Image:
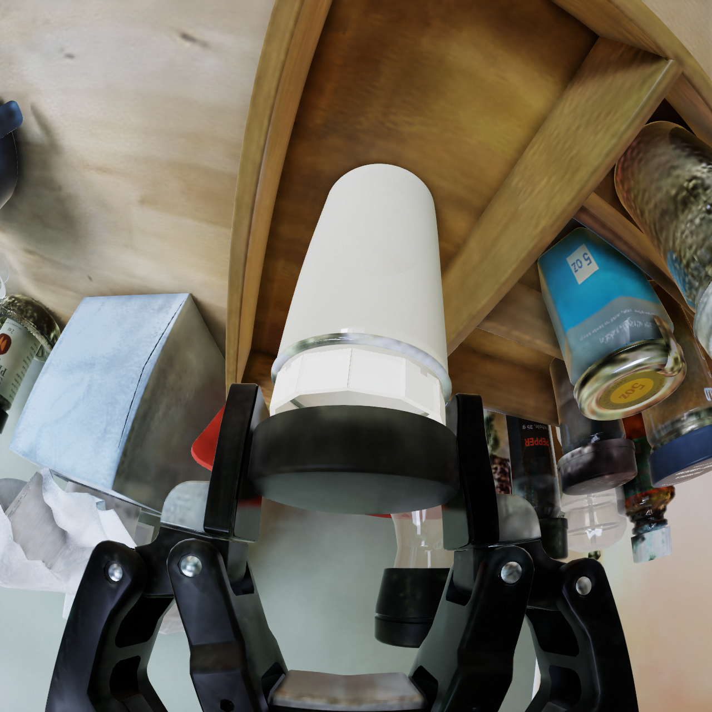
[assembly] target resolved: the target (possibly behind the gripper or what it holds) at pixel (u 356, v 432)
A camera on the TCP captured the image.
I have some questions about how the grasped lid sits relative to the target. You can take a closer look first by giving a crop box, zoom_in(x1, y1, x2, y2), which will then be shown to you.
zoom_in(120, 220, 460, 560)
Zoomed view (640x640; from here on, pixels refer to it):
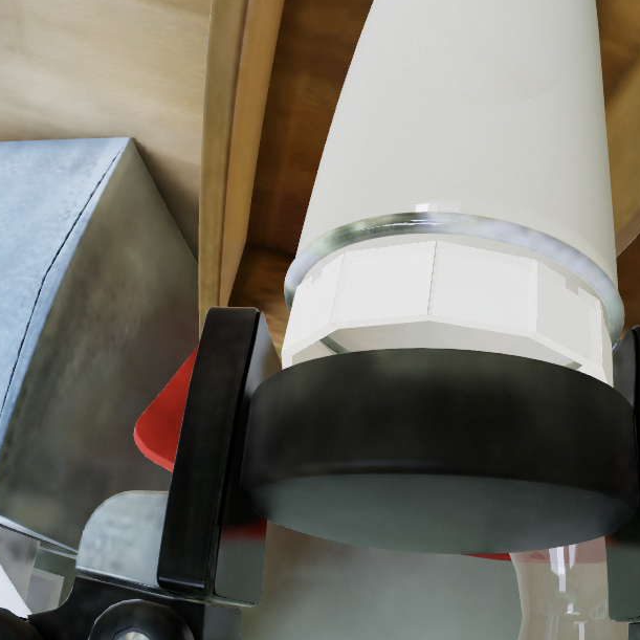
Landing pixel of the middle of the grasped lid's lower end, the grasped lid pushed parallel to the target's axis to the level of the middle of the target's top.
(444, 404)
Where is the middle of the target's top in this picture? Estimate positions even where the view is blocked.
(444, 399)
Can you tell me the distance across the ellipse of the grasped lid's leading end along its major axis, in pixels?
382 px
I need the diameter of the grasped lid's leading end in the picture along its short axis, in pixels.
133 px
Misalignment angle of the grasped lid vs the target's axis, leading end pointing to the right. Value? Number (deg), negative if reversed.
-4
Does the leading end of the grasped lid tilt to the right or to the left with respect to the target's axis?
left
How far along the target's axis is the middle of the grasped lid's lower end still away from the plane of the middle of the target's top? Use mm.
3.5 mm
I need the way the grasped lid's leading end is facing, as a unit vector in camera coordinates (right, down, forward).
[0.03, -0.82, 0.57]
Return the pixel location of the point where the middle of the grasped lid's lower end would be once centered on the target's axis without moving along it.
(442, 423)
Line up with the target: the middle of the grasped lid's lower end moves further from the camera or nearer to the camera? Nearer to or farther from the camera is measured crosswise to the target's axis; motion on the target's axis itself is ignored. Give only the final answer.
nearer
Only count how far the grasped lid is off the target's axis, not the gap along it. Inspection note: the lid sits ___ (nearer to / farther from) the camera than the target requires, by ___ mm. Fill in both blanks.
Farther from, 1.8 mm
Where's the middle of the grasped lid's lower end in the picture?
(442, 428)
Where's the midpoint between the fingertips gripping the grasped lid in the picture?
(444, 333)
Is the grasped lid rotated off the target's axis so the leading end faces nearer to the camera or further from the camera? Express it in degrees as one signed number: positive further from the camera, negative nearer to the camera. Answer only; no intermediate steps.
-1
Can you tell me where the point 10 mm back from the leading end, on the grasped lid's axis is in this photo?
(439, 500)
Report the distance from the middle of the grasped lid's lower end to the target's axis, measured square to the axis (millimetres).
1.8 mm
